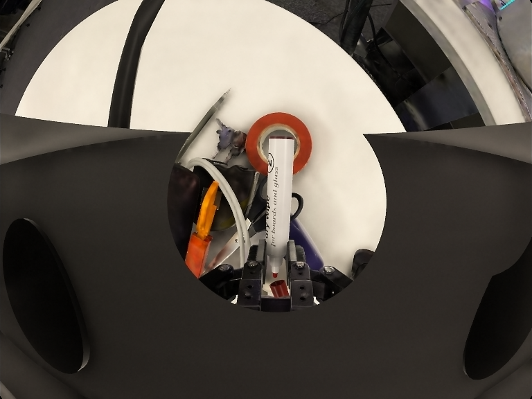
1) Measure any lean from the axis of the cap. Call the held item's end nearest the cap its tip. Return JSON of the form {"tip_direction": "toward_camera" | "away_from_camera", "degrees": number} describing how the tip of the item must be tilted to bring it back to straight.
{"tip_direction": "toward_camera", "degrees": 17.8}
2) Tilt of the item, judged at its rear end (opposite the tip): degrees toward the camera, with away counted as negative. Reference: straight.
17.8°
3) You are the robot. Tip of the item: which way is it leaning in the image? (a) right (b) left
b
